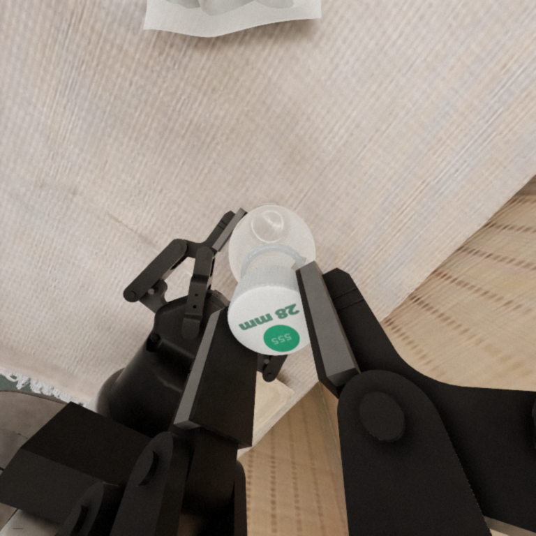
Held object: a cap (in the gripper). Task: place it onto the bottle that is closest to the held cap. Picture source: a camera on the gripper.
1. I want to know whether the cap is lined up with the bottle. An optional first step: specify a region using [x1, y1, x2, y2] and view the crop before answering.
[200, 240, 340, 380]
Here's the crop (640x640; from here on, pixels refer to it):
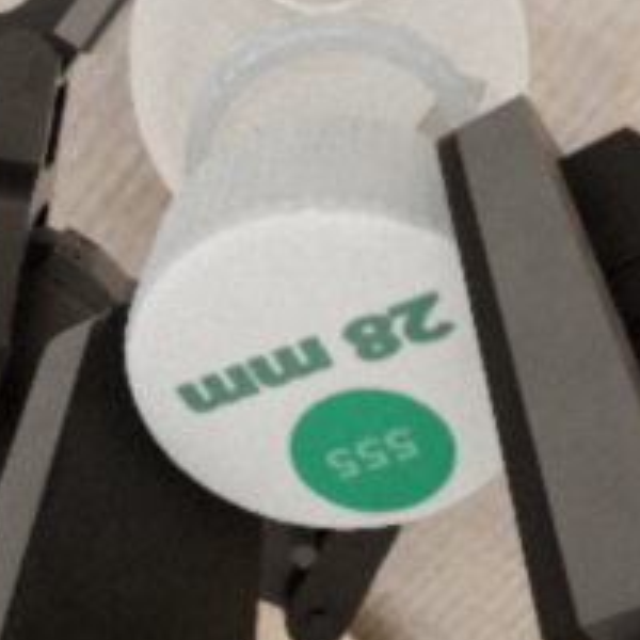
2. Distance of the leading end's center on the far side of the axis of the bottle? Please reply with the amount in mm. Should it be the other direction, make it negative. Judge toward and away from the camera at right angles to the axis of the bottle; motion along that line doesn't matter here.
2
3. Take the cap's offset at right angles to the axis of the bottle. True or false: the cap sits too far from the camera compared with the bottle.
True
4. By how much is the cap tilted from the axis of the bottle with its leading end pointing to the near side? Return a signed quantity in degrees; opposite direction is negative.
7.6
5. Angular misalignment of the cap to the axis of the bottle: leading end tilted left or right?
right
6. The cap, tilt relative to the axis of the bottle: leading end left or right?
right
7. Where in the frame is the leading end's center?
[338, 278]
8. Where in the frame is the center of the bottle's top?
[340, 227]
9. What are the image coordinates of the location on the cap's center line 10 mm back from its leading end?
[330, 357]
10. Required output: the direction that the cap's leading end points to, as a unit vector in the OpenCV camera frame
[0.08, -0.44, 0.89]
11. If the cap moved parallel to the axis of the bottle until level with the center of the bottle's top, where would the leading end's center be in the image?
[336, 250]
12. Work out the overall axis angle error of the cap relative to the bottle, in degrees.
9.0
